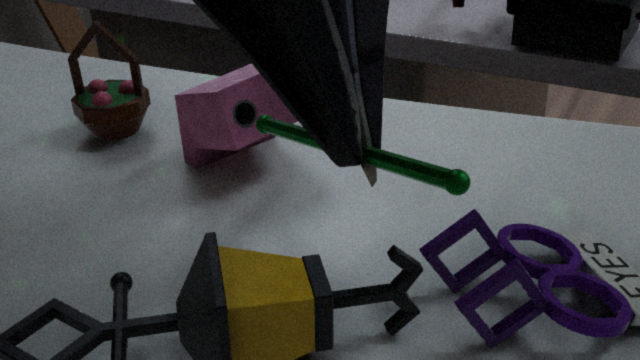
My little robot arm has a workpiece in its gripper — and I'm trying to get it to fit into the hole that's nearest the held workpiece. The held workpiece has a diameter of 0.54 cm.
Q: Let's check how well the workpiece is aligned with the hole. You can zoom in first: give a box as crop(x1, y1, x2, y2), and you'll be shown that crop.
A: crop(210, 80, 340, 210)
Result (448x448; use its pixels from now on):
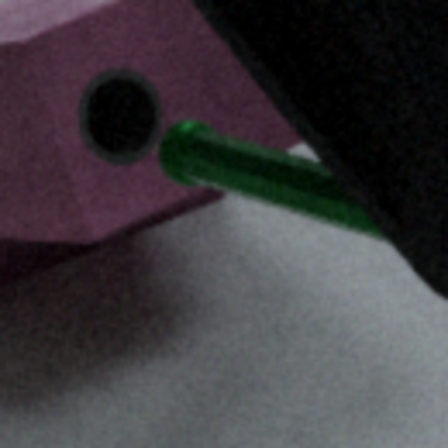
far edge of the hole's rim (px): (155, 116)
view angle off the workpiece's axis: 33.4°
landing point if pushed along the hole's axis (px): (133, 147)
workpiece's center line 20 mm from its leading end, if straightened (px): (306, 147)
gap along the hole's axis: 7 mm
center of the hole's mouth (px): (121, 116)
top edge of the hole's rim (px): (120, 77)
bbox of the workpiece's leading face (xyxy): [147, 118, 198, 177]
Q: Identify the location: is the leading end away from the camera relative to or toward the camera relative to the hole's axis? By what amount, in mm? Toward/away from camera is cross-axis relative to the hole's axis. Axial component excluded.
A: away, 1 mm
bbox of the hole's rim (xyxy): [86, 77, 155, 155]
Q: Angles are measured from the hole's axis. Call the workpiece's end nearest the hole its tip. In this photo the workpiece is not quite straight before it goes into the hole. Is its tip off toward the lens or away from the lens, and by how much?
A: Toward the lens, 2.5°
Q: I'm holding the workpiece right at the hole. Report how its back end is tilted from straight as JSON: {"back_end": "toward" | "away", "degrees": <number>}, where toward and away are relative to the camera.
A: {"back_end": "away", "degrees": 2.5}
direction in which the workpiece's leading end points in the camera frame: [-0.59, -0.22, 0.78]
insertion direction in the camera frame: [-0.56, -0.06, 0.83]
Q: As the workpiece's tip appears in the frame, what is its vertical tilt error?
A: Tip tilted up
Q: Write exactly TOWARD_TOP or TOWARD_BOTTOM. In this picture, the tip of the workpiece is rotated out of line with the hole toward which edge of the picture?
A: TOWARD_TOP
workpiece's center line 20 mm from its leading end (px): (314, 190)
